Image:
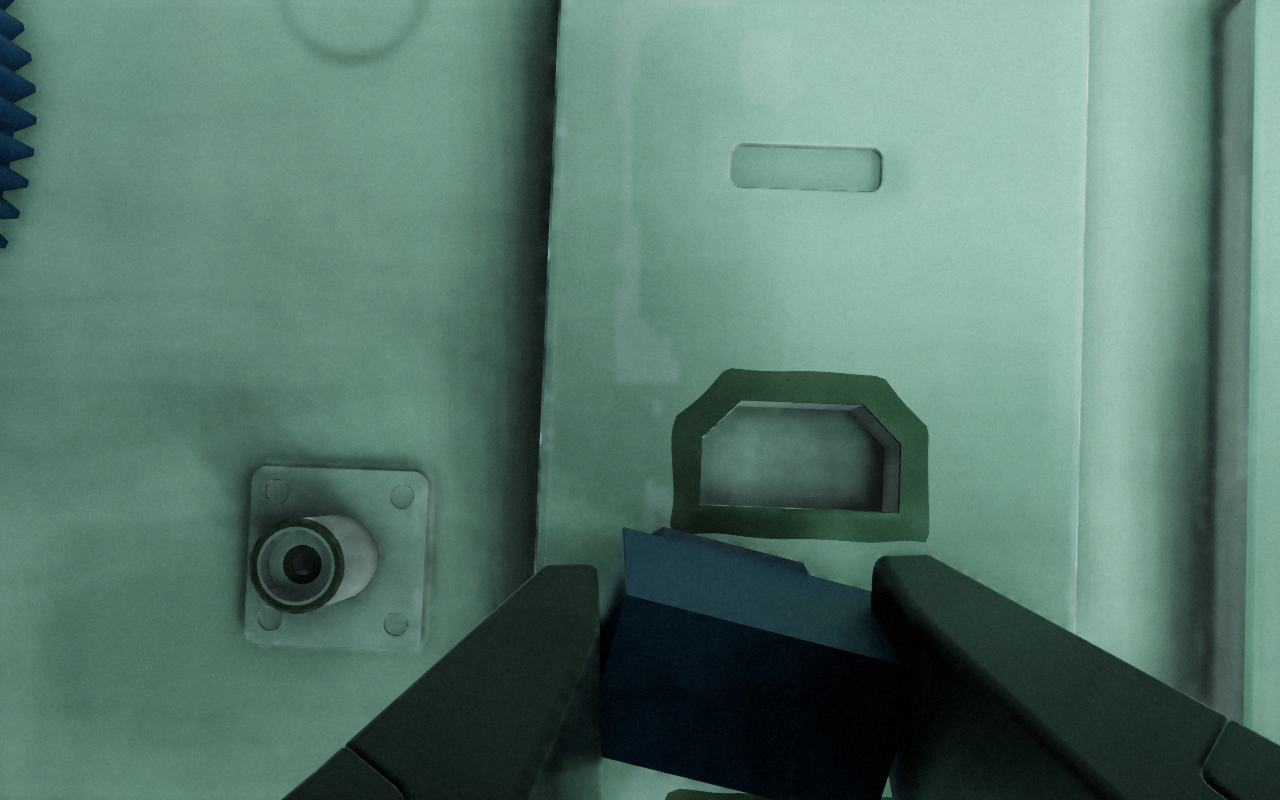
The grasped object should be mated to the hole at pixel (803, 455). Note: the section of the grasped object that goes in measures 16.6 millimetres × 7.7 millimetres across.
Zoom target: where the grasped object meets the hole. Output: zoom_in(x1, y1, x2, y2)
zoom_in(420, 270, 950, 800)
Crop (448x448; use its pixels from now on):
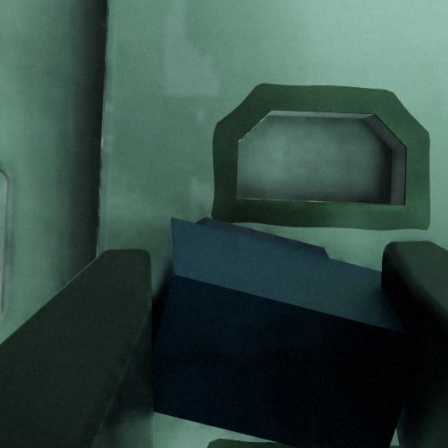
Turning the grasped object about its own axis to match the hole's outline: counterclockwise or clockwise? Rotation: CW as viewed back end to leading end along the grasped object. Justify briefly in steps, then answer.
Across its leading end, its midline runs from [176, 247] to [332, 287]
Matched to the hole, that would run from [173, 262] to [335, 272]
So it's rolled about 11° clockwise
=> counterclockwise
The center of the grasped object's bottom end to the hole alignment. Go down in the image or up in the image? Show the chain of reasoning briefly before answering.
Leading end at [254, 267], hole at [323, 156]
Gap along the axis ≈ 9.3 mm
Pushed straight in, it lands at [252, 261]
Its miss has a component of 104.9 px down in the image
Scale that way ≈ 9.16 px/mm
Offset = 104.9 / 9.16 = 11.5 mm
=> up
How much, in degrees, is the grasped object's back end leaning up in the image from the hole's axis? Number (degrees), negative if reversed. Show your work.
Leading end at [254, 267]
20 mm back along its center line: [272, 341]
If it were straight, that would be at [261, 283]
The difference has a component of 58.7 px down in the image
At about 11.73 px/mm, that's 58.7 / 11.73 = 5.0 mm
Its back end leans asin(5.0 / 20) = 14° that way, so its leading end points up in the image
=> -14
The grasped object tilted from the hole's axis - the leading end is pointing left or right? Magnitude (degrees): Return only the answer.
left, 3°
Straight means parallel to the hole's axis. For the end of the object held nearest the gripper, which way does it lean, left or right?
right
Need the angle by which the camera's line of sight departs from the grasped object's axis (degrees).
19°
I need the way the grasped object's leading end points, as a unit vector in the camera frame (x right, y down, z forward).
[-0.02, -0.20, 0.98]
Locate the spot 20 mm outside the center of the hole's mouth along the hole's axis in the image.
[341, 152]
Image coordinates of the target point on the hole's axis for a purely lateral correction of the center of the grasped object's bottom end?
[331, 155]
